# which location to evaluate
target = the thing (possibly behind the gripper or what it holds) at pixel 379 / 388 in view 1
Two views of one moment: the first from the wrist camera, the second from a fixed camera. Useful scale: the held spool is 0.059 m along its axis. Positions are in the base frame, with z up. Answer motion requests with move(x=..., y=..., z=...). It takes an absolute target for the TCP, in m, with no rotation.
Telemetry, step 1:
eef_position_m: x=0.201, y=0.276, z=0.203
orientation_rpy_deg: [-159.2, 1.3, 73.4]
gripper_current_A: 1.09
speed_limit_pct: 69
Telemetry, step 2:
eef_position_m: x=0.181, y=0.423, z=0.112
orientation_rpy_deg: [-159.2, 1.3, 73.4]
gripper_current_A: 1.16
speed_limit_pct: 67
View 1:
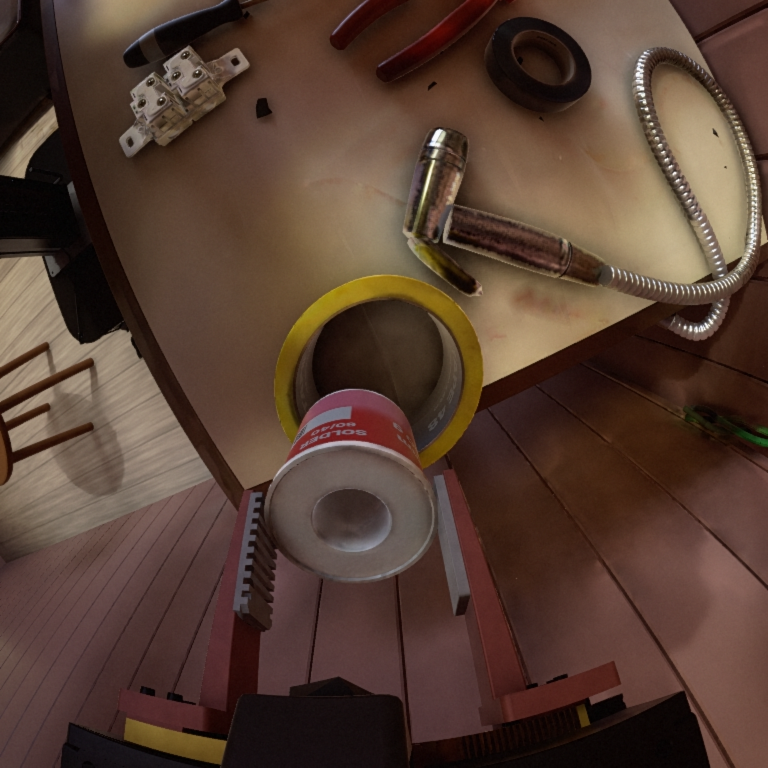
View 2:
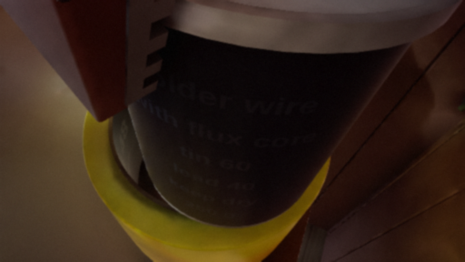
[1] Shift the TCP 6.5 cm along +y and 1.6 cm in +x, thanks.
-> move(x=0.197, y=0.488, z=0.112)
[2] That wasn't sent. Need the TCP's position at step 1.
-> x=0.201, y=0.276, z=0.203
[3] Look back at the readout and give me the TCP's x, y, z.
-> x=0.181, y=0.423, z=0.112
